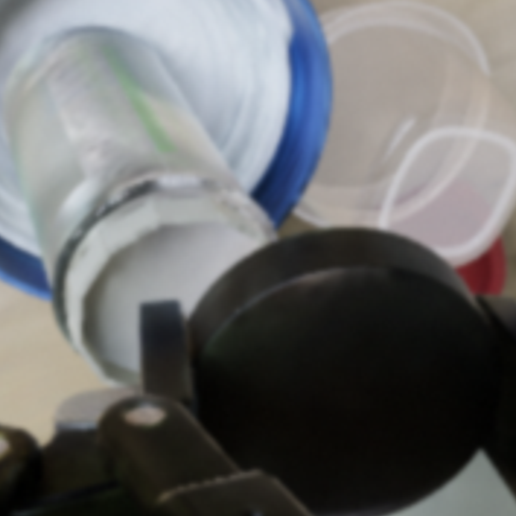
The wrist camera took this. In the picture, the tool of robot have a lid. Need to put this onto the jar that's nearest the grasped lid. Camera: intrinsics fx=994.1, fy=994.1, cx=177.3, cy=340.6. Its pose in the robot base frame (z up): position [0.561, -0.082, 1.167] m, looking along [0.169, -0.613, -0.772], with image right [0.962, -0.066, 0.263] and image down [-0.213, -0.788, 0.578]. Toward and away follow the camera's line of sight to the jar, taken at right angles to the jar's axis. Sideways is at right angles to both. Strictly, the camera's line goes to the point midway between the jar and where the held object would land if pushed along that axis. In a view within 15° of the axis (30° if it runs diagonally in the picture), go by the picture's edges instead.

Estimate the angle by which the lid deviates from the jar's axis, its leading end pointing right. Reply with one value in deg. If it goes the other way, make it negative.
8.6
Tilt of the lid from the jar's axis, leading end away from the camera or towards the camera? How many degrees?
away, 8.3°
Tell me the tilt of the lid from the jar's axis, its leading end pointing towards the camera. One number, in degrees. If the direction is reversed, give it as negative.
-8.3
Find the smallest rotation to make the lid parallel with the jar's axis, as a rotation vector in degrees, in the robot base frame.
[5, 11, 0]
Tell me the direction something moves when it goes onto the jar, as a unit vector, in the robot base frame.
[0.00, 0.00, -1.00]
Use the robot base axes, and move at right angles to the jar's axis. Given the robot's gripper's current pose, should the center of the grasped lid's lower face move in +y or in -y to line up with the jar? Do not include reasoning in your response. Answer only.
-y
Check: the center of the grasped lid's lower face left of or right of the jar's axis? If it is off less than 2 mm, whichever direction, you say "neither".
right
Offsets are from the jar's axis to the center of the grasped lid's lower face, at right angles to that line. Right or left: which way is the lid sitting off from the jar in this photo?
right
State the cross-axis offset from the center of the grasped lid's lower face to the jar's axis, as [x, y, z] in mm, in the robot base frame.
[-15.1, -12.0, 0.0]
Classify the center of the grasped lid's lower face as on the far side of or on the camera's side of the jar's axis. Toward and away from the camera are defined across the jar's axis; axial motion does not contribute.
camera's side
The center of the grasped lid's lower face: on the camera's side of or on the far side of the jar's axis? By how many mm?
camera's side, 5.7 mm
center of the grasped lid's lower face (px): (328, 364)
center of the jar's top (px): (181, 311)
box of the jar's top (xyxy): [74, 214, 285, 397]
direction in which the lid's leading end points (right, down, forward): [-0.07, -0.54, 0.84]
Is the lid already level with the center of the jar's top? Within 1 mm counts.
no
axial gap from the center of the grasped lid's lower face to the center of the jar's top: 38.5 mm
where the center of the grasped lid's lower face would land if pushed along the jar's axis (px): (252, 245)
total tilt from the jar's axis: 12.0°
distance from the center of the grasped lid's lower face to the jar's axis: 19.3 mm
